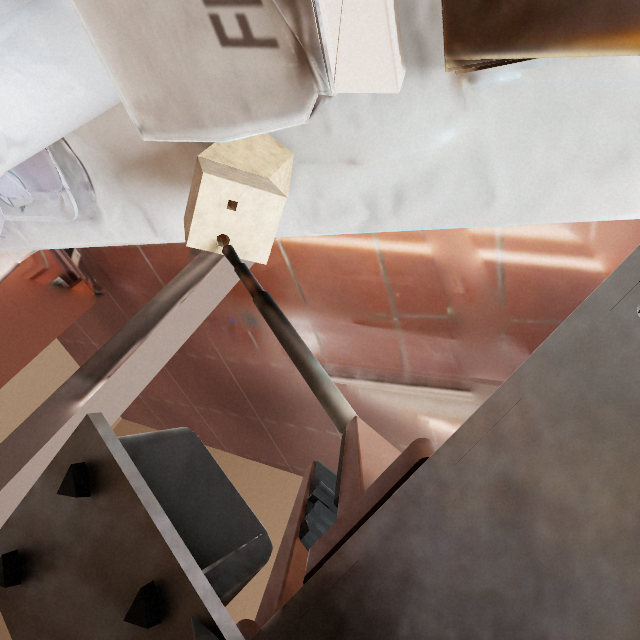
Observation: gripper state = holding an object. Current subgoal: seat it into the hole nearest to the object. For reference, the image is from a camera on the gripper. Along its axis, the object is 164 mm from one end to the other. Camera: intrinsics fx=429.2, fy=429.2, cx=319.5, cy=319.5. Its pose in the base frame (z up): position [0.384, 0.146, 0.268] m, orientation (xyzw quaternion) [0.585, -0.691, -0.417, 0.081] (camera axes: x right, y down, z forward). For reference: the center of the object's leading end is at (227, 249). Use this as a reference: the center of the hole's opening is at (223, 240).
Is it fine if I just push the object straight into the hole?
No. Tilt the object's rear end 10 degrees left and 14 degrees toward the camera, pivoting on its leading end. Shift the object 0.8 mm left and 1.7 mm toward the camera. Then slide it straight in.
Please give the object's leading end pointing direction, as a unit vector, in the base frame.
[0.19, 0.75, -0.63]
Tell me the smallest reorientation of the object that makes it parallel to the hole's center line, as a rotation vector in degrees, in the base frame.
[-8, 11, 10]
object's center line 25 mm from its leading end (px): (244, 273)
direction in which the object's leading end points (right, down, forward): [-0.48, -0.59, 0.65]
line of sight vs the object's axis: 35 degrees
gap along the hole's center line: 10.6 mm
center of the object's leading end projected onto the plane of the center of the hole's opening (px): (225, 242)
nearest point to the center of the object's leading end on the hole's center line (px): (225, 246)
